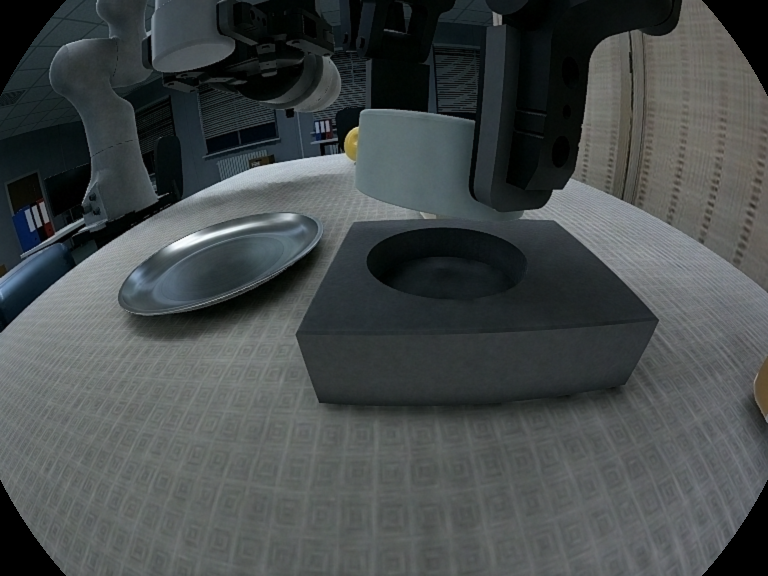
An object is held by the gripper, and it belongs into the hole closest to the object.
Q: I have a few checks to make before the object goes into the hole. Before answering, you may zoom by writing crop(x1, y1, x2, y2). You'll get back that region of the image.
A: crop(270, 60, 600, 390)
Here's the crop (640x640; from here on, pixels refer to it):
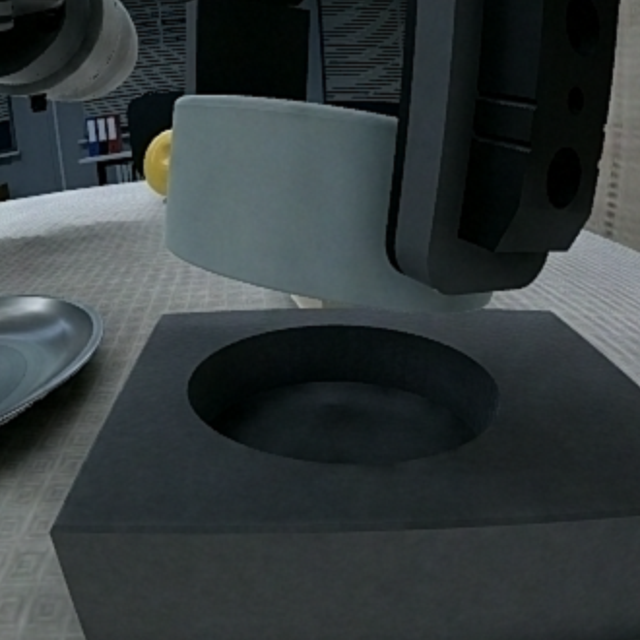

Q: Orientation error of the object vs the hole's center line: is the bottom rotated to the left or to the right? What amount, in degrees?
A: 10° left
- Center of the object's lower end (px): (329, 256)
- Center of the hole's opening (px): (344, 377)
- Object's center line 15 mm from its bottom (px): (344, 163)
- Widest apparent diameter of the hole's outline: 313 px
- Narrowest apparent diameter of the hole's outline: 139 px
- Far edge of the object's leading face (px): (330, 230)
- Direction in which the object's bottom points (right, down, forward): [-0.10, 0.85, 0.53]
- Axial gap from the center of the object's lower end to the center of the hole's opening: 20.9 mm
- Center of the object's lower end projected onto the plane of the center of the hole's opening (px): (329, 376)
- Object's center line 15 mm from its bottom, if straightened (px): (327, 162)
